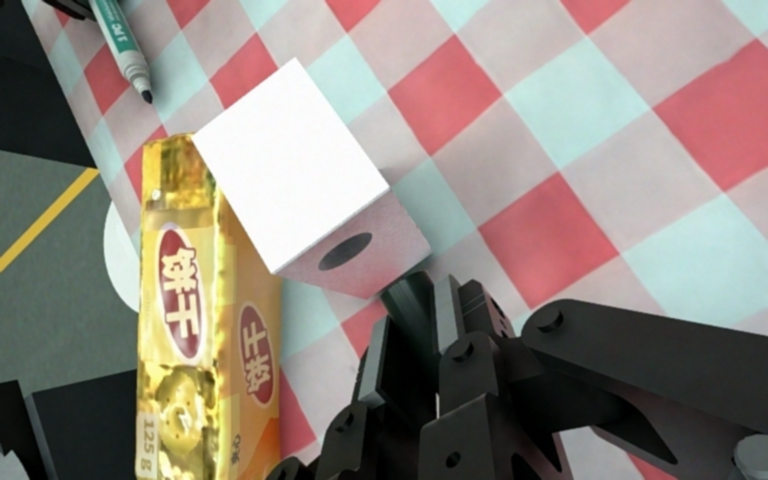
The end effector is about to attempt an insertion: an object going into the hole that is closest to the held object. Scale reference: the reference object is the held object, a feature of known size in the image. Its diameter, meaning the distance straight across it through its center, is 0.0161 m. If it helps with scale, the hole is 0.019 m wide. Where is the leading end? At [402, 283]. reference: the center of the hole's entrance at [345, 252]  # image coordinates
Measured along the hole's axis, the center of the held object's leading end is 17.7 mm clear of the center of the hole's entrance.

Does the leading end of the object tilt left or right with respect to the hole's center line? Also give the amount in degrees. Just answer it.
3.5° right

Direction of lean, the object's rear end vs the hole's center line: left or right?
left
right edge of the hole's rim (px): [372, 234]
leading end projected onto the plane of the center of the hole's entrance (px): [370, 236]
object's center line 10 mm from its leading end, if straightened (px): [421, 312]
